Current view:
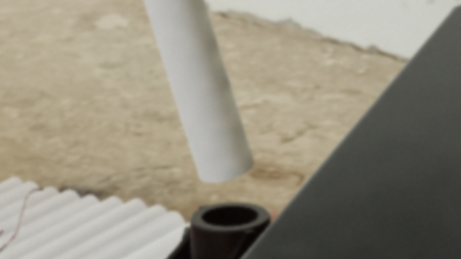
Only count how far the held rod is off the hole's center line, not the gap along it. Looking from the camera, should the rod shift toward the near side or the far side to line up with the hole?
Far side
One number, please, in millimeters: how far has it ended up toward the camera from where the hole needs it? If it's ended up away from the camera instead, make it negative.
+3.2 mm
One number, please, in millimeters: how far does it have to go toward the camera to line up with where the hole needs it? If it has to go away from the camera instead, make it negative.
-3.2 mm
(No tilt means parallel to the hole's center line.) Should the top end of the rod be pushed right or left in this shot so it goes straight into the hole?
Right.
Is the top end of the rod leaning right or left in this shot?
Left.
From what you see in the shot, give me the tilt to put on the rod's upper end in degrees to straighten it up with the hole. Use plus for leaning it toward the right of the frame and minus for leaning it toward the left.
13°
